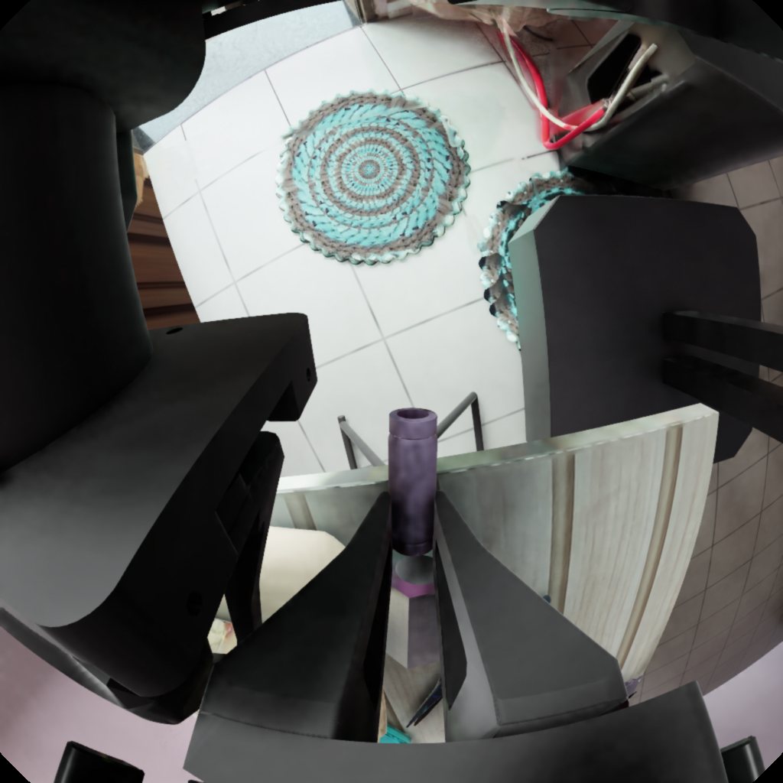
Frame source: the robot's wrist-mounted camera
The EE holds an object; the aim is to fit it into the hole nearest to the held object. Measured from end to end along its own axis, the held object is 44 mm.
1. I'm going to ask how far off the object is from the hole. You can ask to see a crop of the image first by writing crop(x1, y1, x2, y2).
crop(260, 390, 540, 670)
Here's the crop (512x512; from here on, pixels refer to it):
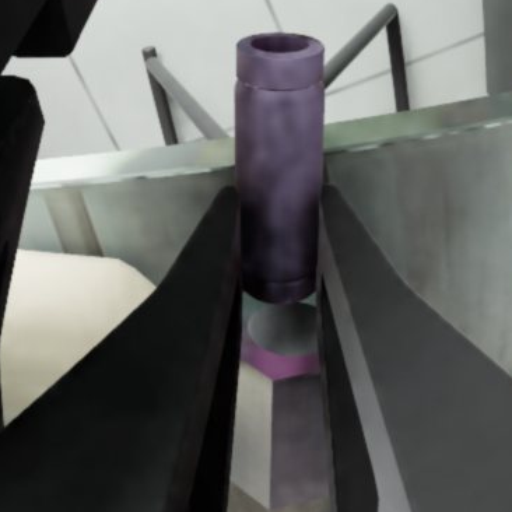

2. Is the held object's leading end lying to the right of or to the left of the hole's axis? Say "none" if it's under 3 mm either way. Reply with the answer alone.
none

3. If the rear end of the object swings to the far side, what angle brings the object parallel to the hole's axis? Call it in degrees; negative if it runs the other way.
-1

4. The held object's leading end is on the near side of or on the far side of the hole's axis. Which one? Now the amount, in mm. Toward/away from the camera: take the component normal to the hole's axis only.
far side, 4.9 mm

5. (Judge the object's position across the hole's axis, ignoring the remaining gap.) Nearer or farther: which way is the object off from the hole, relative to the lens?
Farther

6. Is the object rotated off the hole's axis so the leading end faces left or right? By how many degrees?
0 degrees

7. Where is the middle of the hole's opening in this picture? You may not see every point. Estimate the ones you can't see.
[291, 326]

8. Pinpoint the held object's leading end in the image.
[279, 282]

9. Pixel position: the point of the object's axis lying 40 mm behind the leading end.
[280, 69]

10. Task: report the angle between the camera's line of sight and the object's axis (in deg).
52 degrees

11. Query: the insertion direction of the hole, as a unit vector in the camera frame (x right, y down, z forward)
[0.01, 0.97, 0.26]

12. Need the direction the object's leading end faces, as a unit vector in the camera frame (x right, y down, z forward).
[0.02, 0.97, 0.25]

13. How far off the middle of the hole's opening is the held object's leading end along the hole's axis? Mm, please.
6.1 mm

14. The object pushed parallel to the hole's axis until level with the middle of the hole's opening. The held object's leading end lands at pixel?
[278, 308]

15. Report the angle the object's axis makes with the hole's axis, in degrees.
1 degree
